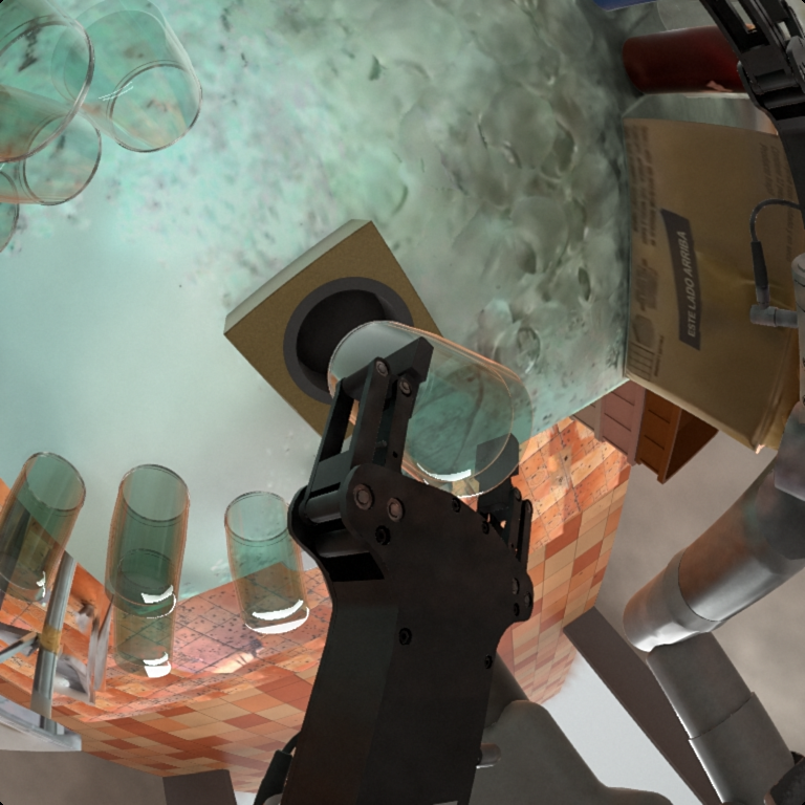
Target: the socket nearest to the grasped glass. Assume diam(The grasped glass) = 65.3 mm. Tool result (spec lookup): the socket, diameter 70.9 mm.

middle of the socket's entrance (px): [351, 344]
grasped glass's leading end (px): [380, 374]
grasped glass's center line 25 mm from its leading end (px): [394, 383]
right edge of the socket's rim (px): [403, 337]
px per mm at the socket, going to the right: 1.5
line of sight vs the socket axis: 24°
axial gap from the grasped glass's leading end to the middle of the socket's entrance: 23.3 mm
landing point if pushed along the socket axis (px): [368, 360]
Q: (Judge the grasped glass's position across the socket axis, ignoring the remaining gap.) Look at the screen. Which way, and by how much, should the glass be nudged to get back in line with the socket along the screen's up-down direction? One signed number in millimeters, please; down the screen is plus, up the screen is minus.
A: -12.7 mm
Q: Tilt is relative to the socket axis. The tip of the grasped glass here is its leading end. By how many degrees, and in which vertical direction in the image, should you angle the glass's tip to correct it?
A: 11° up
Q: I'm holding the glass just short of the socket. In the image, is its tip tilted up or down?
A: Down
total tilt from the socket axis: 11°
